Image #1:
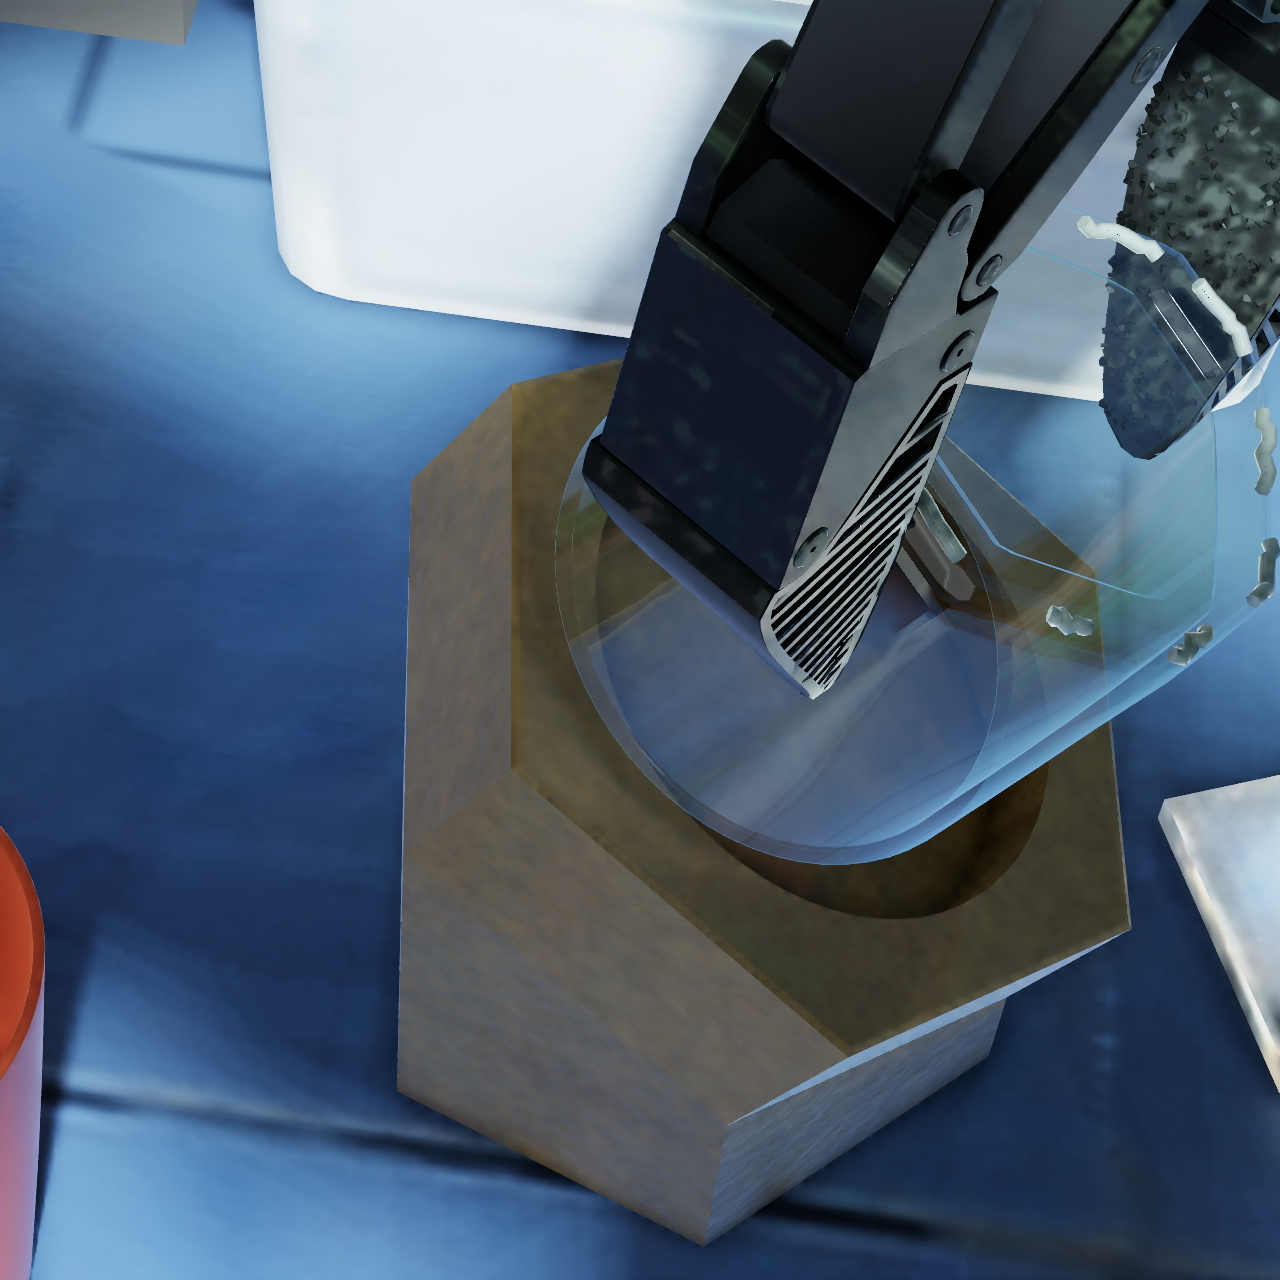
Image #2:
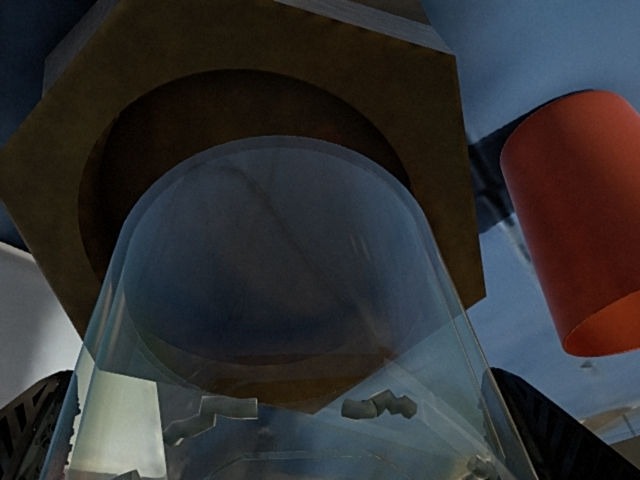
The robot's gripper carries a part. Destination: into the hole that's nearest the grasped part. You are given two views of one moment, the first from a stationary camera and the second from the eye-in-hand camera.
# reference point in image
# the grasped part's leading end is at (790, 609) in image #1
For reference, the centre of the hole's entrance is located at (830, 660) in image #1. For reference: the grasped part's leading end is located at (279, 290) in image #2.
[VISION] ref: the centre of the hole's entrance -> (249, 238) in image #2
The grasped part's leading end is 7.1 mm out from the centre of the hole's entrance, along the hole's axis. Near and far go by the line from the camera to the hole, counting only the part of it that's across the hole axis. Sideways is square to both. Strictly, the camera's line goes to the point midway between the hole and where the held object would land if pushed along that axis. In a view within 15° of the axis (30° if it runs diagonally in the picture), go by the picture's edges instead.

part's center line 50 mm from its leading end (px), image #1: (996, 470)
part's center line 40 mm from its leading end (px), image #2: (287, 420)
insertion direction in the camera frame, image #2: [0.01, -0.51, 0.86]
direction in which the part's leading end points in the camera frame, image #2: [-0.10, -0.48, 0.87]
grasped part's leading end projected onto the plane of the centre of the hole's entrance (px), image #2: (281, 272)
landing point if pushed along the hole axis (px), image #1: (761, 631)
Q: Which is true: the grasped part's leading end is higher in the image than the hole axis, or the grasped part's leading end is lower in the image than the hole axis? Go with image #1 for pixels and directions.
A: higher
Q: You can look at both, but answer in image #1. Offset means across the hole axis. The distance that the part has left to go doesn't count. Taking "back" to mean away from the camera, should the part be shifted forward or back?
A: back
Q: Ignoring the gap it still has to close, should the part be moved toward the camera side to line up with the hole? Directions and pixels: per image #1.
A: No
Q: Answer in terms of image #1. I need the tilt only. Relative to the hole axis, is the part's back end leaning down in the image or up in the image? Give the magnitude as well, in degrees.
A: down, 2°
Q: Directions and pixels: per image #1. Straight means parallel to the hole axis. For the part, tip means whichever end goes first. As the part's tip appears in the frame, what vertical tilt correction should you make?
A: Tip tilted down
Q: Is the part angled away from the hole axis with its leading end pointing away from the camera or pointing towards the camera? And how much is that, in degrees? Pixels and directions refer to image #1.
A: away, 6°
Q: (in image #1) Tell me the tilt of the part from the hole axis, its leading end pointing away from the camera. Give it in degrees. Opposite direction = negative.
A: 6
